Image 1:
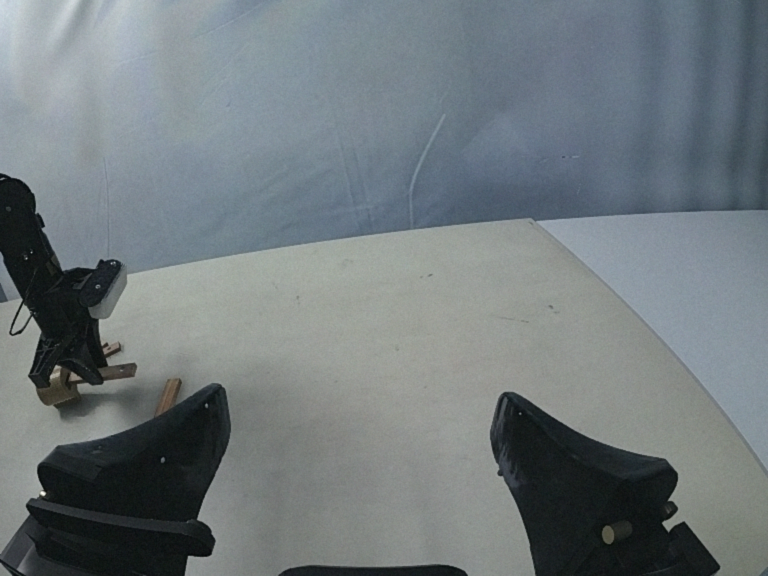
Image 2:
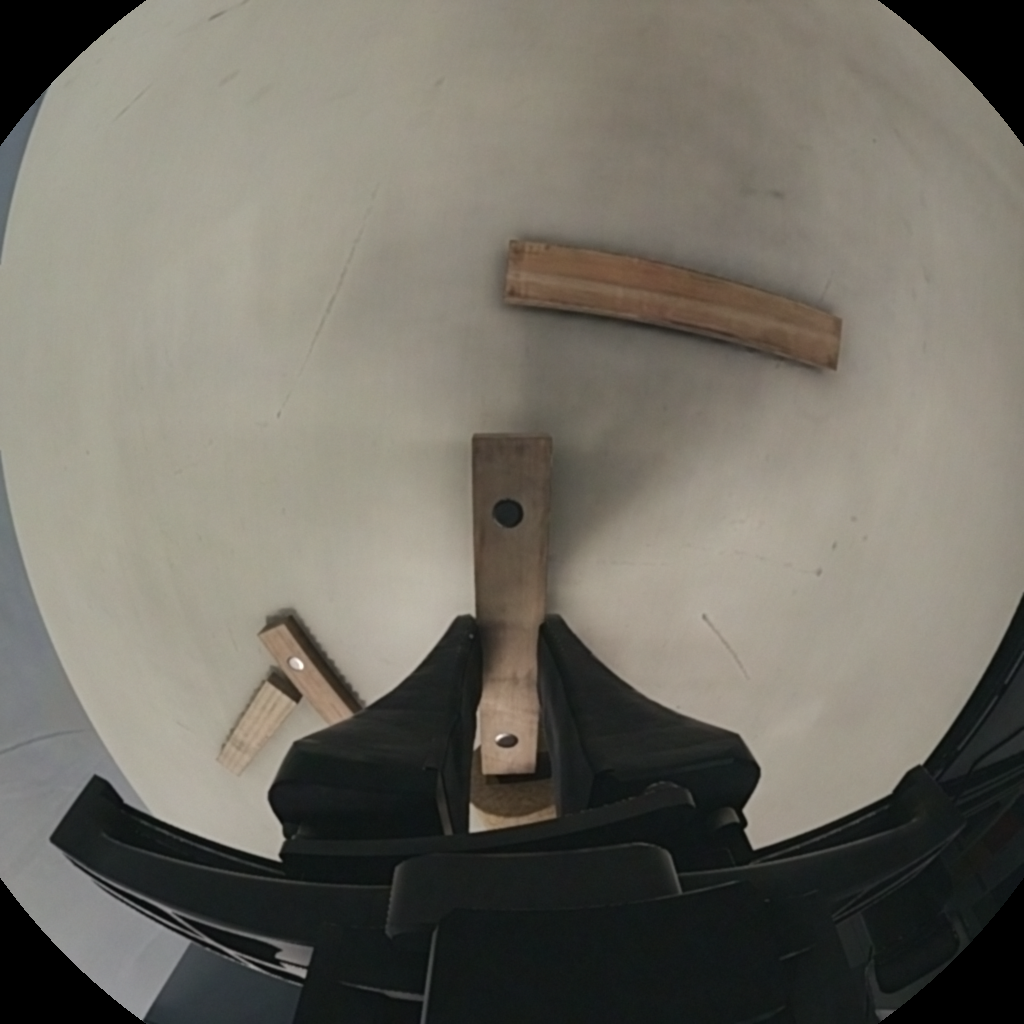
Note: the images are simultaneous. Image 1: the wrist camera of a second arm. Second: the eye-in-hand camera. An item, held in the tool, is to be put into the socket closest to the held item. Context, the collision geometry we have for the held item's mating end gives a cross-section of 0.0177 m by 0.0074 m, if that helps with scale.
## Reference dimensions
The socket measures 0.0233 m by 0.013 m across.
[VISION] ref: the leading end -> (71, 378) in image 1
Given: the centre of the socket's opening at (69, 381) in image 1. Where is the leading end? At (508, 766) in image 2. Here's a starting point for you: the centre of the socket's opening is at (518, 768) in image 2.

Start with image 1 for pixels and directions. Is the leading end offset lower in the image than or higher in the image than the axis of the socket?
Higher

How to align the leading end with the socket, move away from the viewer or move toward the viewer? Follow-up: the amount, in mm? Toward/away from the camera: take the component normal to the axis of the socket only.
Toward, 1 mm

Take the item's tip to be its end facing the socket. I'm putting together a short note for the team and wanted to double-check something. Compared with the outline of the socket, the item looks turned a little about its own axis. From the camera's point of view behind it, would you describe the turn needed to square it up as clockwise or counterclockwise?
Clockwise

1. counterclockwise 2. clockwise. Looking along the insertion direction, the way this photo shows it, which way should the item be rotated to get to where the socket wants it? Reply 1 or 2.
2

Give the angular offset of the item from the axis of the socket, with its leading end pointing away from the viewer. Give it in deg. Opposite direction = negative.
11

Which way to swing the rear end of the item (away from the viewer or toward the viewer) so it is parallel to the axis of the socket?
Away

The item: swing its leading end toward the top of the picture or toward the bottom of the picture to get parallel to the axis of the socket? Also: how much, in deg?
Down, 8°

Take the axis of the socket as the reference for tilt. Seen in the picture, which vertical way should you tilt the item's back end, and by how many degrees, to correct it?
Up, 8°

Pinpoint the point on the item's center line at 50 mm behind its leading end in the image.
(98, 374)

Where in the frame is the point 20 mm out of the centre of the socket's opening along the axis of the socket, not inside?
(80, 377)

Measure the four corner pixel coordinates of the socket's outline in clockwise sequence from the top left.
(68, 372), (73, 379), (70, 391), (64, 384)

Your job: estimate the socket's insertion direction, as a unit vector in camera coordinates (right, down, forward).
[-0.88, 0.31, -0.35]

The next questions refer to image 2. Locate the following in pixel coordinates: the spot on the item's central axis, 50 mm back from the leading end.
(509, 654)

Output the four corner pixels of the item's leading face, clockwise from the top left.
(482, 758), (533, 757), (535, 773), (482, 774)

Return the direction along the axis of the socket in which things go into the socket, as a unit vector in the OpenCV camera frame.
[0.23, 0.92, 0.31]

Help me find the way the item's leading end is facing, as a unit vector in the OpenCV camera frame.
[-0.01, 0.95, 0.31]

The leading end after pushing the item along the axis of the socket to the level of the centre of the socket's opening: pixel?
(512, 774)

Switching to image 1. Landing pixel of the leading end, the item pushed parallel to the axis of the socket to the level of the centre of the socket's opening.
(68, 379)
